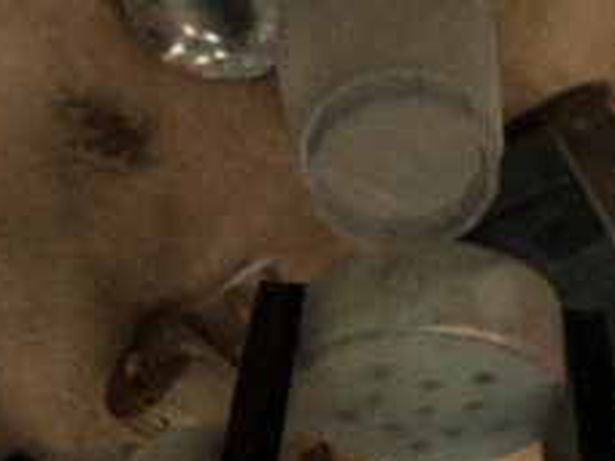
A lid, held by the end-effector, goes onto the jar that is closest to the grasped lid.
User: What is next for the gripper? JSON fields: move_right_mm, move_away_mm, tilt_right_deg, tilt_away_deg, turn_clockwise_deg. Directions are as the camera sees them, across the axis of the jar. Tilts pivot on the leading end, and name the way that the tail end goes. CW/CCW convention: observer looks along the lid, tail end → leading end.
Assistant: {"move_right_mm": -0.1, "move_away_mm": 0.1, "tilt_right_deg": 8, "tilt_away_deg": -9, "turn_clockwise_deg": 0}
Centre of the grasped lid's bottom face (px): (427, 320)
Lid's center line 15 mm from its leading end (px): (425, 403)
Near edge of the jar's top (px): (392, 98)
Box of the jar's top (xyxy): [308, 97, 499, 254]
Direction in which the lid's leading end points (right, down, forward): [-0.05, -0.68, 0.73]
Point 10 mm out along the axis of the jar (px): (409, 214)
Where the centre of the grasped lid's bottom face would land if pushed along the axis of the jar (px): (405, 180)
